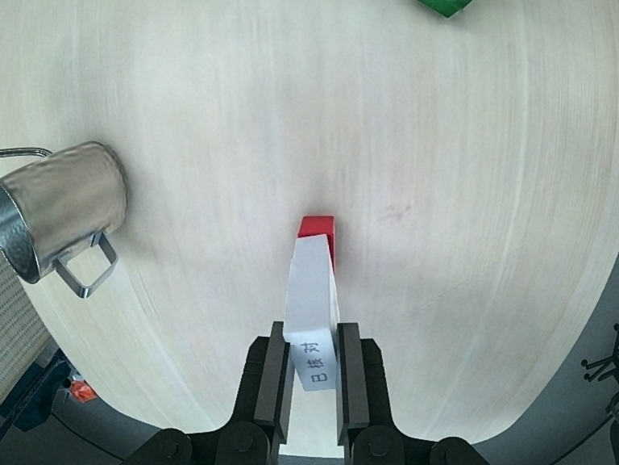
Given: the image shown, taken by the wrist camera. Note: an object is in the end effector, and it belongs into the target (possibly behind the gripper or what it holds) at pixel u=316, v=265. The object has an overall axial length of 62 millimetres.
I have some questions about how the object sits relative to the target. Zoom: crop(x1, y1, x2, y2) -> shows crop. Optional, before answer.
crop(190, 170, 410, 390)
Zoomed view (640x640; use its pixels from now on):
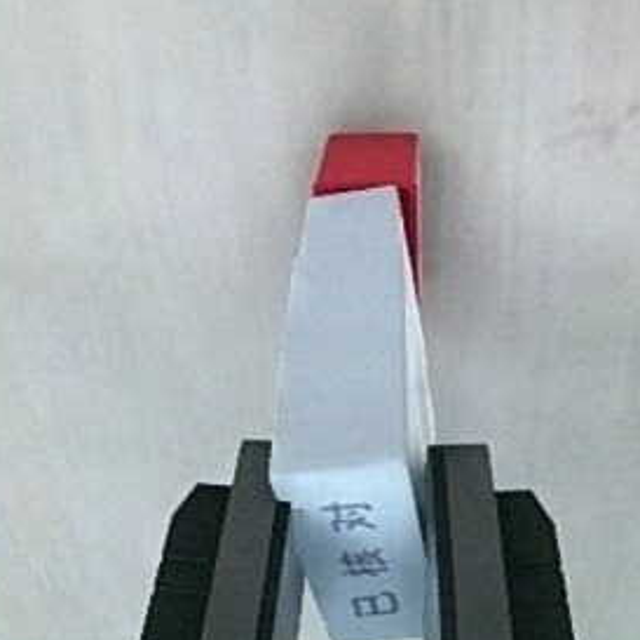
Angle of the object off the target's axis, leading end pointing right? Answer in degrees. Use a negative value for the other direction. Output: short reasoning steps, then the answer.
Leading end at (369, 279)
50 mm back along its center line: (365, 492)
If it were straight, that would be at (339, 492)
The difference has a component of 25.9 px right
At about 8.0 px/mm, that's 25.9 / 8.0 = 3.2 mm
Its tail end leans asin(3.2 / 50) = 4° that way, so its leading end points left
=> -4
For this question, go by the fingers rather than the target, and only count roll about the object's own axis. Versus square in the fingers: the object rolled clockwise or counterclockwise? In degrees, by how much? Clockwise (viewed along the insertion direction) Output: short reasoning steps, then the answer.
Across its leading end, its midline runs from (327, 285) to (411, 272)
Square in the fingers, that would run from (326, 278) to (412, 279)
So it's rolled about 10° counterclockwise
=> counterclockwise, 10 degrees
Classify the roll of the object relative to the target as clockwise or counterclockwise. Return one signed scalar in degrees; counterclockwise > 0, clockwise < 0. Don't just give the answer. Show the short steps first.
Across its leading end, its midline runs from (327, 285) to (411, 272)
Matched to the target, that would run from (326, 280) to (412, 277)
So it's rolled about 8° counterclockwise
=> 8
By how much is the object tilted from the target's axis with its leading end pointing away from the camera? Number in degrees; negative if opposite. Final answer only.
1
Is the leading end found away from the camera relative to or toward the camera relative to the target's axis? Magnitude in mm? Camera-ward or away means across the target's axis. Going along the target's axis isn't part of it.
toward, 0.1 mm
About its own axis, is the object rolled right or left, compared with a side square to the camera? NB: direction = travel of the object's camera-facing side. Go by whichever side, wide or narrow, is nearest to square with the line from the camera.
left
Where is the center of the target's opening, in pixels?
(368, 276)
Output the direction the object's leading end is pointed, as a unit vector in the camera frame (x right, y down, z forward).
[0.03, -0.43, 0.90]
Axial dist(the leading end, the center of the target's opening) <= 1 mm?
yes
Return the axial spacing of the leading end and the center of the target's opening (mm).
0.9 mm
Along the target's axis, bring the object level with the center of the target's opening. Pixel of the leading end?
(369, 276)
